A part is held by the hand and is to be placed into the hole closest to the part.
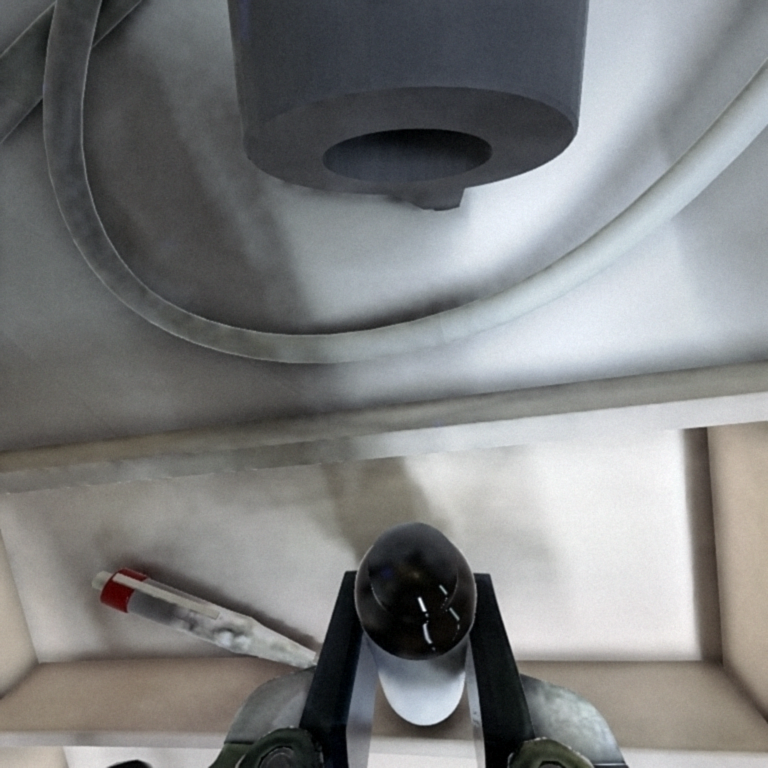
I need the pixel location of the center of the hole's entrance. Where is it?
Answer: (406, 161)

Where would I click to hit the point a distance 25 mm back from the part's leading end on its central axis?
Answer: (417, 615)

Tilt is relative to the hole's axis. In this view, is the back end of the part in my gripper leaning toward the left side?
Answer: No

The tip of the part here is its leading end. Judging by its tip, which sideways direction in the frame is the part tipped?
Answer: Left

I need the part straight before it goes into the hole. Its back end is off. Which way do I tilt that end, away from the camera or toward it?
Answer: Toward the camera.

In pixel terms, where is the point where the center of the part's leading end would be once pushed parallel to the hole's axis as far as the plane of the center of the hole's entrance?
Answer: (408, 144)

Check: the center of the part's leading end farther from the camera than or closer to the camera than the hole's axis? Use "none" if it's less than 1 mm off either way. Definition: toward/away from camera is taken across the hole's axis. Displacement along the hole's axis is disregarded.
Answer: Closer

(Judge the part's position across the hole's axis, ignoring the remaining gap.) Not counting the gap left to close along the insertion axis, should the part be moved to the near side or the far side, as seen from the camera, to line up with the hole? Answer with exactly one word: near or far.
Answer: far

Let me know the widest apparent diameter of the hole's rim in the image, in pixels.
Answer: 171

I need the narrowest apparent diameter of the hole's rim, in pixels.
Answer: 53

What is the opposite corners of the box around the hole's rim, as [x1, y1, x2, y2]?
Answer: [321, 128, 492, 182]

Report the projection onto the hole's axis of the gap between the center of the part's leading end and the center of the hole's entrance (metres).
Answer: 0.0668

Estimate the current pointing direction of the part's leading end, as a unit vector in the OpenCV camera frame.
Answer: [-0.09, -0.76, -0.64]

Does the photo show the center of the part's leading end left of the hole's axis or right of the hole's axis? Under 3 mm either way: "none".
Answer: none
